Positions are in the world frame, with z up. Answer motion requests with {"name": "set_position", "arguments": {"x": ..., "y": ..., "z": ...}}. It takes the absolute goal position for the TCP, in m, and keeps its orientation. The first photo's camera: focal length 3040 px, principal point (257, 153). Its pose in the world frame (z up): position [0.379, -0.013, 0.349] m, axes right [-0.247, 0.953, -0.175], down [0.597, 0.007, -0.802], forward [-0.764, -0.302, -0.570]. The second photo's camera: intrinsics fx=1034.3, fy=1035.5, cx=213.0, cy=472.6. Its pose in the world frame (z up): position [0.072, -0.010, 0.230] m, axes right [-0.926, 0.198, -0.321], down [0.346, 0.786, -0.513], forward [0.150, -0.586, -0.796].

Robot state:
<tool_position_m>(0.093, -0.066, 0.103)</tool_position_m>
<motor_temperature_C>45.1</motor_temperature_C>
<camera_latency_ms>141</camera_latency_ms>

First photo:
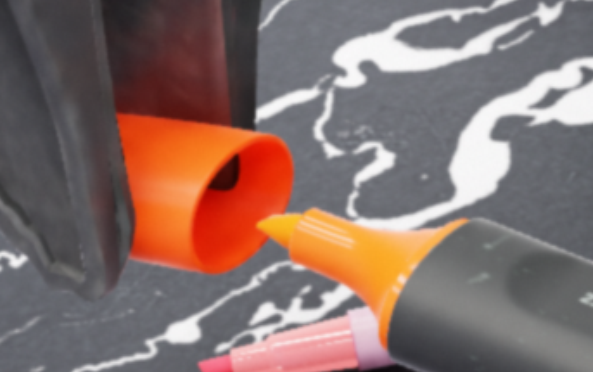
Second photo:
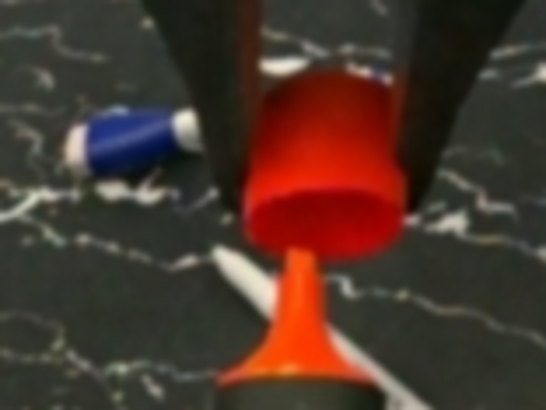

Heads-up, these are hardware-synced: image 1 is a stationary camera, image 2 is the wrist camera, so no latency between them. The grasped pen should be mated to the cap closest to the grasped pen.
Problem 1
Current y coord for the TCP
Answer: -0.066 m
